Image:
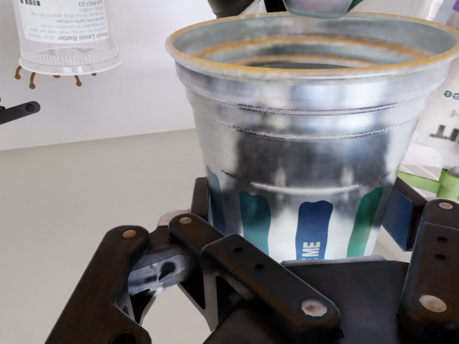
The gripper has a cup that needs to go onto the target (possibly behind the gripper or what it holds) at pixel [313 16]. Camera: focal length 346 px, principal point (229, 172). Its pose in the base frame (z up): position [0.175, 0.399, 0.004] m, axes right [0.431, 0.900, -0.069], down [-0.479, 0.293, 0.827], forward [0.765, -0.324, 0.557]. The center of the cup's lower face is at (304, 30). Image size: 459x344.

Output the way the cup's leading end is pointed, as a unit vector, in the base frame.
[-0.02, -0.11, -0.99]
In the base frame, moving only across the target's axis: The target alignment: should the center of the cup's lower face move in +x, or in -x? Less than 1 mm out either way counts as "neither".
-x
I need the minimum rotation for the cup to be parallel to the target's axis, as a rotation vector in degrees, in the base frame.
[6, -1, 0]
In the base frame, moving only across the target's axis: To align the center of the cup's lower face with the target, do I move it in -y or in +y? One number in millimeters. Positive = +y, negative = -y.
3.5
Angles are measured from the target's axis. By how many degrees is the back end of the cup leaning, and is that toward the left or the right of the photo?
6°, toward the right.
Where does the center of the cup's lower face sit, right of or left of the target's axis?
left
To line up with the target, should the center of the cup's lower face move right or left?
right
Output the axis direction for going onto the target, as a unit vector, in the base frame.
[0.00, 0.00, -1.00]
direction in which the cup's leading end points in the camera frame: [-0.04, -0.84, -0.53]
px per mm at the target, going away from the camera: 0.5
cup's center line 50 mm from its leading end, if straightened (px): (282, 154)
